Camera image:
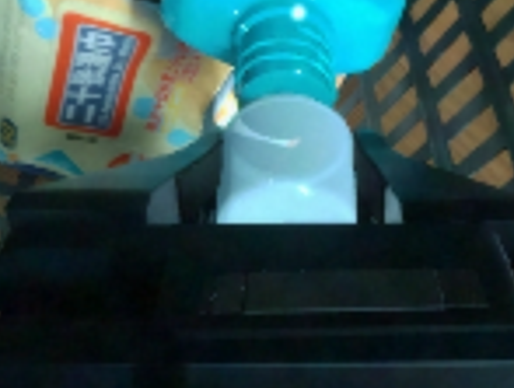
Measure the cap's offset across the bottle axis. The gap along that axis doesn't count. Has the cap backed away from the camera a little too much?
Yes
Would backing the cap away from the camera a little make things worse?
Yes
